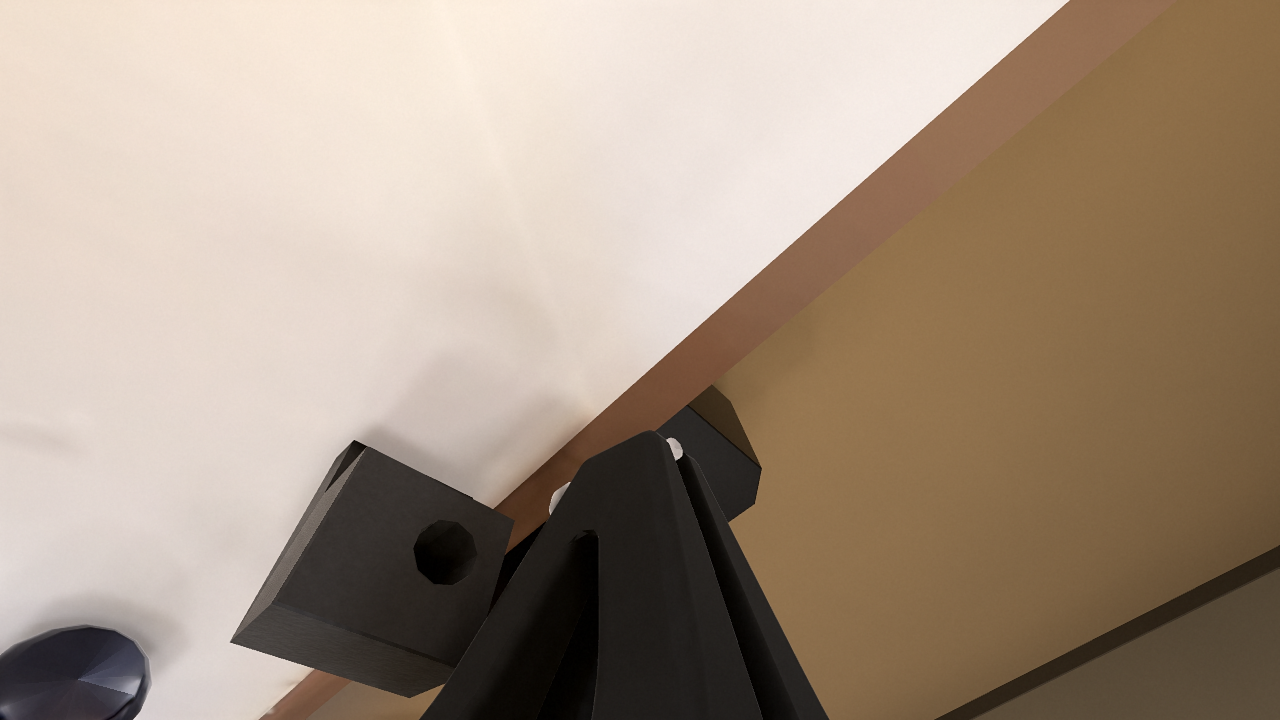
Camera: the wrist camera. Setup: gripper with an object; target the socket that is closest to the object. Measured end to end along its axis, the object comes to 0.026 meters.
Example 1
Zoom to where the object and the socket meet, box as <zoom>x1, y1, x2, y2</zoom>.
<zoom>400, 440, 620, 660</zoom>
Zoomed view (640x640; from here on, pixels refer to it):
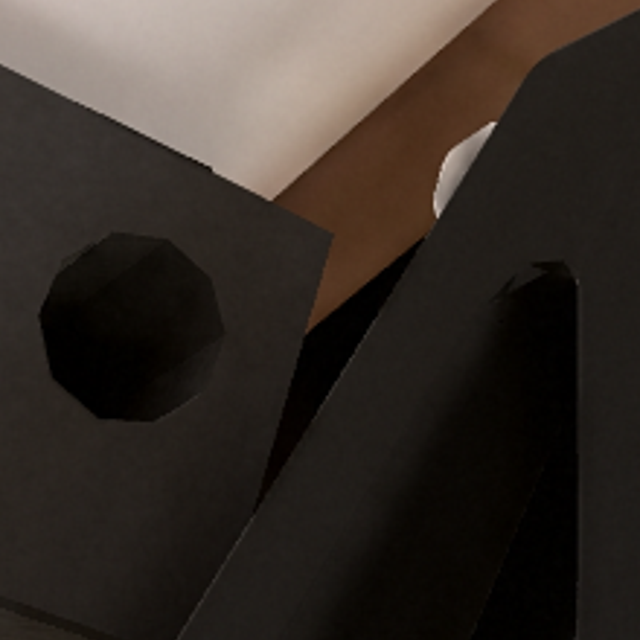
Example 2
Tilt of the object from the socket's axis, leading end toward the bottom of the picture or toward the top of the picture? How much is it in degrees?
Up, 1°
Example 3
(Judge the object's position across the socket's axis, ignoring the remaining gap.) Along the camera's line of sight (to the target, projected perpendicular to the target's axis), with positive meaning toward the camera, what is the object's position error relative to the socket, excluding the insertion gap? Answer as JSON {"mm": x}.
{"mm": -9.0}
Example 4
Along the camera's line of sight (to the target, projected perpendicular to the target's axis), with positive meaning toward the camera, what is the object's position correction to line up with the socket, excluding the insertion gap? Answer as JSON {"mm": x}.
{"mm": 9.0}
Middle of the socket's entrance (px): (135,324)
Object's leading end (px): (461,210)
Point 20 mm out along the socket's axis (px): (323,195)
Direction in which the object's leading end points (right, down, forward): [-0.67, 0.50, 0.55]
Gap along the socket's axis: 18.1 mm
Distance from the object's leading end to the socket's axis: 10.2 mm
